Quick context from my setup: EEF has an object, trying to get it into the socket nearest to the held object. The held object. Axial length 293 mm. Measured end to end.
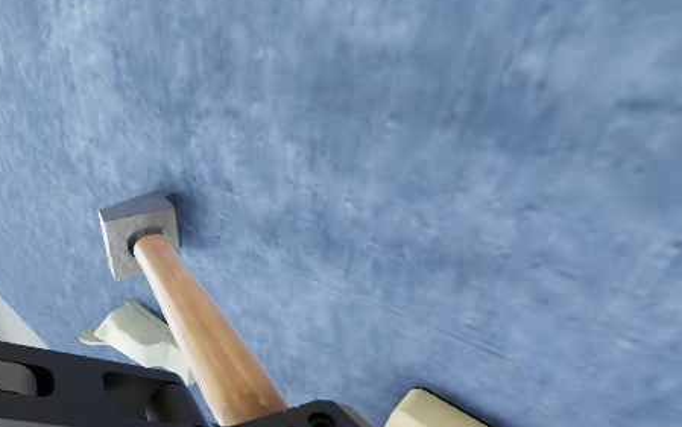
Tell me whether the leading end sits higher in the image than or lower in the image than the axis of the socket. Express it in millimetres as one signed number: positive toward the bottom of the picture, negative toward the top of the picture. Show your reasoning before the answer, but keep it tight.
Leading end at (151, 247), socket at (147, 242)
Gap along the axis ≈ 16.9 mm
Pushed straight in, it lands at (146, 240)
Its miss has a component of 2.8 px toward the top of the picture
Scale that way ≈ 1.24 px/mm
Offset = 2.8 / 1.24 = 2.3 mm
=> -2.3
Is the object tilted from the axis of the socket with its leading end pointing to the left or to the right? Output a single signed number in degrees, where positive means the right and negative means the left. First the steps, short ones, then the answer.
Leading end at (151, 247)
50 mm back along its center line: (167, 273)
If it were straight, that would be at (169, 274)
The difference has a component of 2.9 px to the left
At about 1.58 px/mm, that's 2.9 / 1.58 = 1.8 mm
Its back end leans asin(1.8 / 50) = 2° that way, so its leading end points to the right
=> 2
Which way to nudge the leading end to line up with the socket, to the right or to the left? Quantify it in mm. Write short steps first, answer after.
Leading end at (151, 247), socket at (147, 242)
Gap along the axis ≈ 16.9 mm
Pushed straight in, it lands at (146, 240)
Its miss has a component of 1.5 px to the left
Scale that way ≈ 1.28 px/mm
Offset = 1.5 / 1.28 = 1.2 mm
=> 1.2 mm right
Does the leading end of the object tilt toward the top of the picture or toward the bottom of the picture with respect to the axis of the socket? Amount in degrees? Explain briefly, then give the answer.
Leading end at (151, 247)
50 mm back along its center line: (167, 273)
If it were straight, that would be at (169, 274)
The difference has a component of 1.3 px toward the top of the picture
At about 1.5 px/mm, that's 1.3 / 1.5 = 0.9 mm
Its back end leans asin(0.9 / 50) = 1° that way, so its leading end points toward the bottom of the picture
=> 1° down
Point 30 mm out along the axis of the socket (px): (157, 256)
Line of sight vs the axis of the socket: 23°
